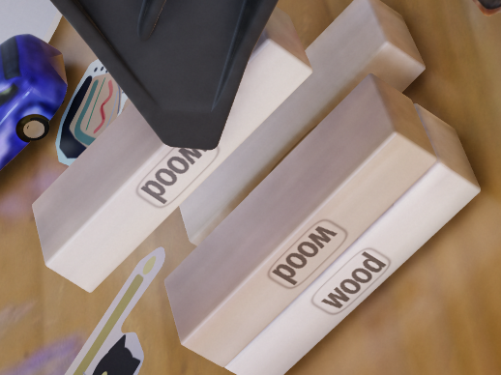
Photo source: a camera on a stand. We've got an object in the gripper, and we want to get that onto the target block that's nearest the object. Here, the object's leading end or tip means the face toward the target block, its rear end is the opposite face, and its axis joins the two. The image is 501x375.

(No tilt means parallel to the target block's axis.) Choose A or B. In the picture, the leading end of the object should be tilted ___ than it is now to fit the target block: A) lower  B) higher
B
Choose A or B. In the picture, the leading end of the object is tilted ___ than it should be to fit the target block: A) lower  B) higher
A
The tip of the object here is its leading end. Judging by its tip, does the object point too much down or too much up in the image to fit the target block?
down
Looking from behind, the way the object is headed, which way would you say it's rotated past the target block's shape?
Counterclockwise.
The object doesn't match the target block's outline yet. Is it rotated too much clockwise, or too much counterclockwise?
It's rotated too much counterclockwise.
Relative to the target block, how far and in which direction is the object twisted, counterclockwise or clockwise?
It's twisted 2.0° counterclockwise.
